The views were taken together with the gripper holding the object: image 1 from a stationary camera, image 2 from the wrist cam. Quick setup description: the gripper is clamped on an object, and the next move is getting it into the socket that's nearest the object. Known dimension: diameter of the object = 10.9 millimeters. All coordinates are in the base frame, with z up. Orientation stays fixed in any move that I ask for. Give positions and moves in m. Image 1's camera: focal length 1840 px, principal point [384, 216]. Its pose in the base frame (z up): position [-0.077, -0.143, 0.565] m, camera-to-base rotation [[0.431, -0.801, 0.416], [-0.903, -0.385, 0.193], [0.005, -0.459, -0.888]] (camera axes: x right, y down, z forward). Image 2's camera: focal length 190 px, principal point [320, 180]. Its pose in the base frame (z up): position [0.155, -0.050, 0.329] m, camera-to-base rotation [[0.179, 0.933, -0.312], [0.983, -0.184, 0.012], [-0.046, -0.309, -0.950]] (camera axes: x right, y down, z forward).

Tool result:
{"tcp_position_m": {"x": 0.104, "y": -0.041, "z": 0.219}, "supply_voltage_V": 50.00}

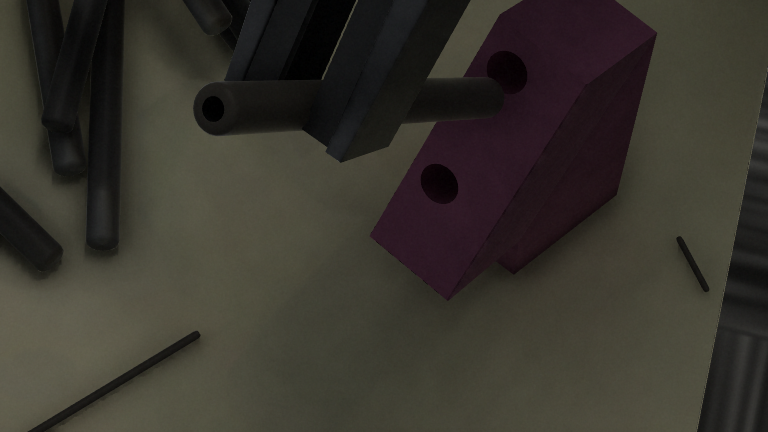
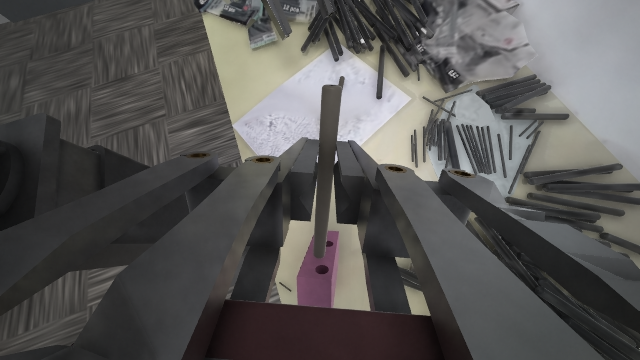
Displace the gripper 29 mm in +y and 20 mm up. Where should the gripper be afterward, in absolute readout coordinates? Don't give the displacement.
{"x": 0.104, "y": -0.012, "z": 0.239}
